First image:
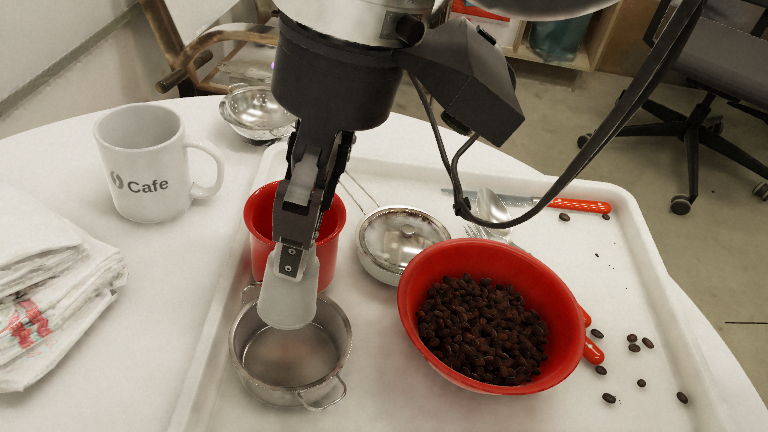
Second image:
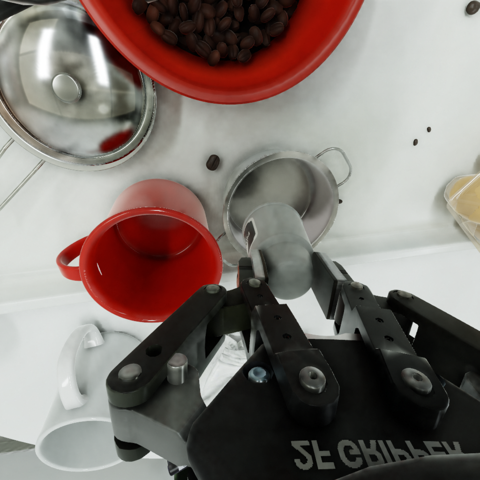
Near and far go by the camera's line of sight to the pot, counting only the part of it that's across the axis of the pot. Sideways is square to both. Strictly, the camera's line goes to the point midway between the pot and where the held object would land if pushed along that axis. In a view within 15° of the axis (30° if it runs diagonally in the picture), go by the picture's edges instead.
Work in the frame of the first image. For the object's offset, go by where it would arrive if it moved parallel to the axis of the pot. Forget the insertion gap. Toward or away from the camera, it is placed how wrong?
Too far away from the camera
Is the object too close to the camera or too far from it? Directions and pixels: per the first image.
Too far
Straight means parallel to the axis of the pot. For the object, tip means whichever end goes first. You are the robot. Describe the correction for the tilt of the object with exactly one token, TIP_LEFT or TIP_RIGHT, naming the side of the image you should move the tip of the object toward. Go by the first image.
TIP_RIGHT
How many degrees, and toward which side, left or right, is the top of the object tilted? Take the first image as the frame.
6 degrees, right
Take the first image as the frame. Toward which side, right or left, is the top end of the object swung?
right
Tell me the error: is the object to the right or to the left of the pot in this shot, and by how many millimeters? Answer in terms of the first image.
To the left, 4.2 millimeters
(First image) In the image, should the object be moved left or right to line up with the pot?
Right
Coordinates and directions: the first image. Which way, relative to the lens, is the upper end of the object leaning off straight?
Away from the lens
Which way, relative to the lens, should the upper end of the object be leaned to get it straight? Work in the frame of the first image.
Toward the lens
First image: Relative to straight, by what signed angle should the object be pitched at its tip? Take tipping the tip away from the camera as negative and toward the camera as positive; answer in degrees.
-9°
